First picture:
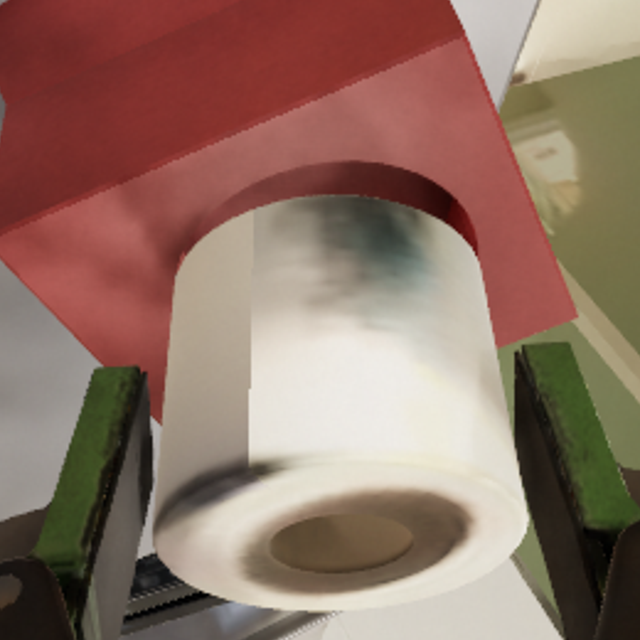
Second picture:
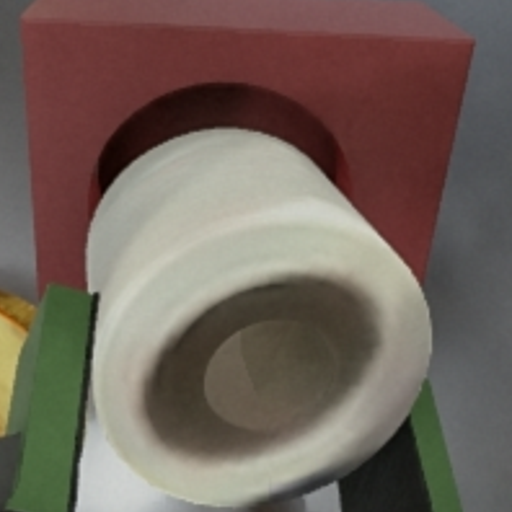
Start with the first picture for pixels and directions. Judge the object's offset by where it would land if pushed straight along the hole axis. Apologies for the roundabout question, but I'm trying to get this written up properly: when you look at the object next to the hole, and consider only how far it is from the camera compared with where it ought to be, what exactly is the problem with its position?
It's too close to the camera

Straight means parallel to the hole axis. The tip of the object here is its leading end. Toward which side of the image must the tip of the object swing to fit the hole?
Left

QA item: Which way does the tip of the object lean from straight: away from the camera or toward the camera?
The tip leans 6° toward the camera.

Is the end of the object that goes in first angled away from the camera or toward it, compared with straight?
toward
